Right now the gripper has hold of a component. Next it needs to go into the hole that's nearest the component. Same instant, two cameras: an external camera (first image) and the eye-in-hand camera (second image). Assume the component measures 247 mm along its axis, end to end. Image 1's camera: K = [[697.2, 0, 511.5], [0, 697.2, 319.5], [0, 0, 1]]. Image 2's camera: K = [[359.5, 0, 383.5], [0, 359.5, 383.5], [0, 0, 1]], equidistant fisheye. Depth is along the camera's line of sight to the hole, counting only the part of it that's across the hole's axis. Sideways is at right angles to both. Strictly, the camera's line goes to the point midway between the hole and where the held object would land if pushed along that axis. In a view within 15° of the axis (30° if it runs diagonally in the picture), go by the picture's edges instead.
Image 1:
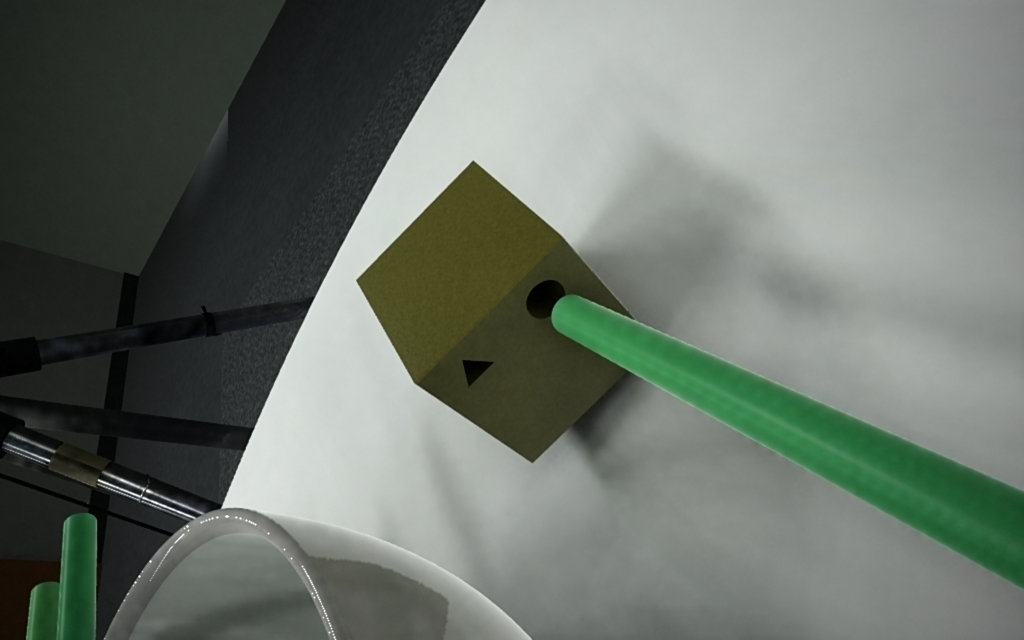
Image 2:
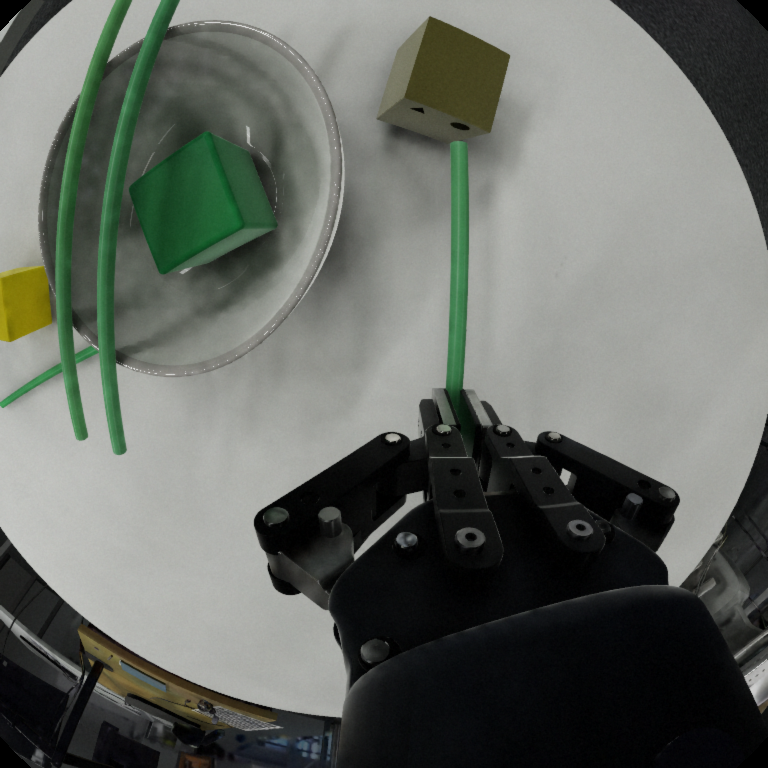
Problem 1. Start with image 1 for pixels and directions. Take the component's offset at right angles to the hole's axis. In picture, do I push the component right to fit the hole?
No

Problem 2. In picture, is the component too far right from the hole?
Yes

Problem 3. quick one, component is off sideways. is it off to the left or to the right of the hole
to the right

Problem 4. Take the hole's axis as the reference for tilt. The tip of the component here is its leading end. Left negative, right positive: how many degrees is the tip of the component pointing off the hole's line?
-10°

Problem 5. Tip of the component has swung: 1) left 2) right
1

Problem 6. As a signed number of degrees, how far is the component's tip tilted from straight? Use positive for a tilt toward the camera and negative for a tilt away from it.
-13°

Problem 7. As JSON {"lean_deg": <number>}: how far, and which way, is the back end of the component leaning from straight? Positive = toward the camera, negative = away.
{"lean_deg": 13}

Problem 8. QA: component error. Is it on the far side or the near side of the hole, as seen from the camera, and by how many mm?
Near side, 1 mm

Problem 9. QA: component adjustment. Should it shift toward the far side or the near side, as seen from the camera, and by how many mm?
Far side, 1 mm

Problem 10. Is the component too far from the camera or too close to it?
Too close to the camera, by 1 mm.
